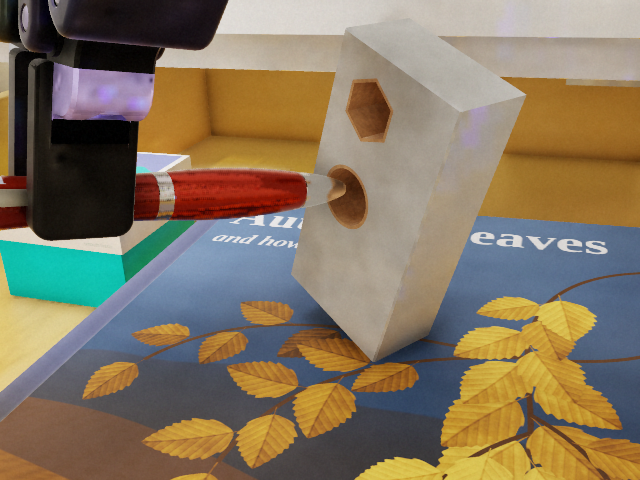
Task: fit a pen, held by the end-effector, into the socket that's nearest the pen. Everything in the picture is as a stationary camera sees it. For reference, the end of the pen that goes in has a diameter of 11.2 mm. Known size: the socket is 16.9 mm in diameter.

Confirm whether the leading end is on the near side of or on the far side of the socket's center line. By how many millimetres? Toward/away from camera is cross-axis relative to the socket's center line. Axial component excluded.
Near side, 1 mm
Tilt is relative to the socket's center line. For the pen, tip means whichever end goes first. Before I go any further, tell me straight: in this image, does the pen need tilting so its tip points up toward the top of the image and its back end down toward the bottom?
Yes
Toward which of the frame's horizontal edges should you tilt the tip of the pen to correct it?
Toward the top edge
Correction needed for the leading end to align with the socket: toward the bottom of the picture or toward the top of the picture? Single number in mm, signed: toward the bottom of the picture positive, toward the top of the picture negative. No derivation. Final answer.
3
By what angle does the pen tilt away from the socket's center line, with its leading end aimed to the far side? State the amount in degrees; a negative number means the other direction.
-1
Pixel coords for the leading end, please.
(342, 188)
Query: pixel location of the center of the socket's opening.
(345, 197)
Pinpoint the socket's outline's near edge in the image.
(363, 191)
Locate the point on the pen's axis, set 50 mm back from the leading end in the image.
(177, 195)
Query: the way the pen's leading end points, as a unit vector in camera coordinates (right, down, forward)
[0.83, -0.07, 0.55]
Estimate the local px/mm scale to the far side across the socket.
2.1
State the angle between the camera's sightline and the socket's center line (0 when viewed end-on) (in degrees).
53°
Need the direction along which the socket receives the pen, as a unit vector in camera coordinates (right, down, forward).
[0.78, -0.27, 0.56]
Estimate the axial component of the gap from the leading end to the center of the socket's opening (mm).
1 mm
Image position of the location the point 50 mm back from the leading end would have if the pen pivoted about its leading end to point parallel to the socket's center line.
(187, 236)
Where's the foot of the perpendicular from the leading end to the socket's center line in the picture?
(344, 197)
